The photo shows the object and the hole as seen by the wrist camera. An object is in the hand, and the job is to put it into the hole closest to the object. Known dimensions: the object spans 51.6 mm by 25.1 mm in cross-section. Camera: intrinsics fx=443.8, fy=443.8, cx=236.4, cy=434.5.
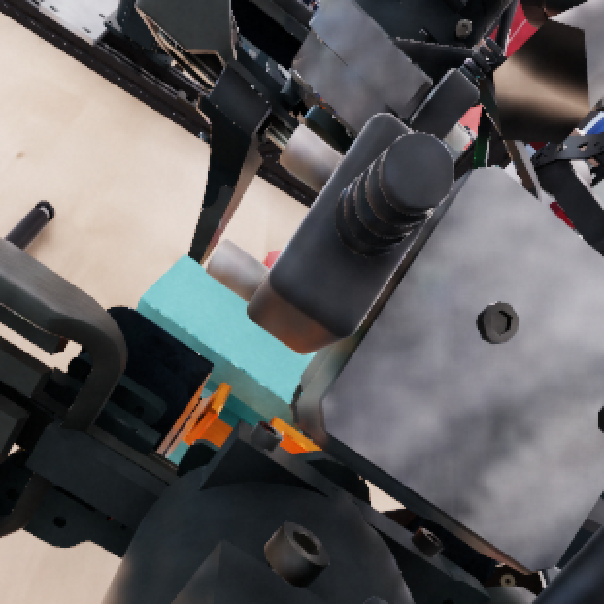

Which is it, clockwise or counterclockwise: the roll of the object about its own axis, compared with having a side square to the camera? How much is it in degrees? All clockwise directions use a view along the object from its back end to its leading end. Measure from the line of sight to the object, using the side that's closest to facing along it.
Clockwise, 16°

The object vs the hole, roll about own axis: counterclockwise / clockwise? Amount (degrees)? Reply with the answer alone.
0°

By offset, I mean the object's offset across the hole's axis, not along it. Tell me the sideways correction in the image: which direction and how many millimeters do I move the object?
Left, 5.5 mm

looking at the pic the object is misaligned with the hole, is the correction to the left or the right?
to the left

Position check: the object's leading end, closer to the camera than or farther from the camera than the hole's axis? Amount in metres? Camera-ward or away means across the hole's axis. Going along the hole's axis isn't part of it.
Closer, 0.0078 m

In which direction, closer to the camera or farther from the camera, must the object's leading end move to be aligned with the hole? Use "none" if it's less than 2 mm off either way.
Farther

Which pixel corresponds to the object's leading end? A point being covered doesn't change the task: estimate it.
(260, 430)

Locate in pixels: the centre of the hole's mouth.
(245, 432)

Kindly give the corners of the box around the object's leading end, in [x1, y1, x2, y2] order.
[198, 380, 322, 467]

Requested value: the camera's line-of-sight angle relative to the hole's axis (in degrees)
47°

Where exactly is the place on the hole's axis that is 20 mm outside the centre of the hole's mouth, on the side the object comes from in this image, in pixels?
(230, 464)

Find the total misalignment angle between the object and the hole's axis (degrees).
1°
